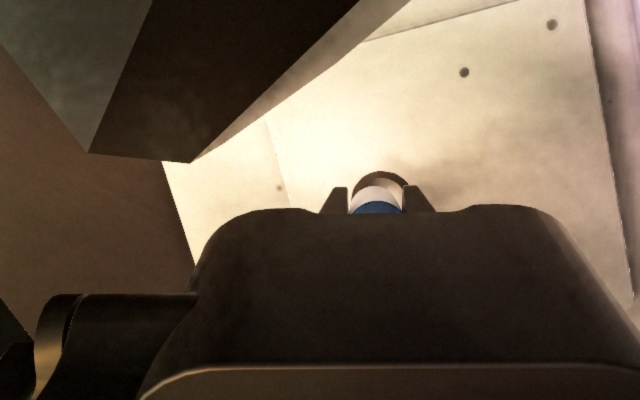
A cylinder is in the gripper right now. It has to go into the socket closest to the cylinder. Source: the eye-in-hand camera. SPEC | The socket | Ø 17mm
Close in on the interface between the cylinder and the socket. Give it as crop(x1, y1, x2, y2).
crop(330, 160, 440, 270)
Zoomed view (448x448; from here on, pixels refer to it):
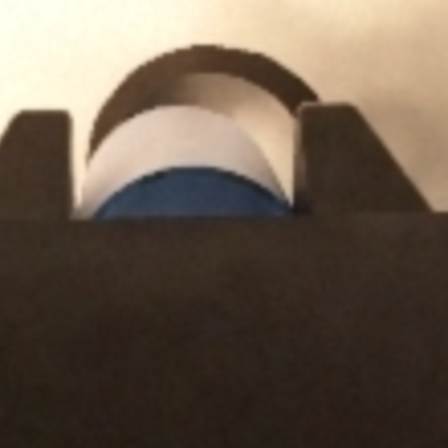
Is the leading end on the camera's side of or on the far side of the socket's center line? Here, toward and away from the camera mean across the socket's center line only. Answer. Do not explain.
Camera's side
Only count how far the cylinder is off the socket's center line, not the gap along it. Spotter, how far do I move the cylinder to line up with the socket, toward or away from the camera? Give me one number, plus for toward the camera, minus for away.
-1.1 mm
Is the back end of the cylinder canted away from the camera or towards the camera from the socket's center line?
Towards
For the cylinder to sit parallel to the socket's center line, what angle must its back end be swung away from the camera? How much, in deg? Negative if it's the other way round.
11.9
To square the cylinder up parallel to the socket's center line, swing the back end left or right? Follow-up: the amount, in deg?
3.4 deg left
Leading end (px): (179, 203)
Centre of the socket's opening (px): (210, 168)
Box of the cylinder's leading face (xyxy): [81, 106, 277, 300]
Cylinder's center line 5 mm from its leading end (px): (180, 210)
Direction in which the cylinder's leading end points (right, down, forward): [0.06, -0.10, 0.99]
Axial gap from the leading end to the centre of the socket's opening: 15.8 mm
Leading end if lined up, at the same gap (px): (192, 221)
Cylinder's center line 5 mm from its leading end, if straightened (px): (172, 221)
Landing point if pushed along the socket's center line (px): (198, 151)
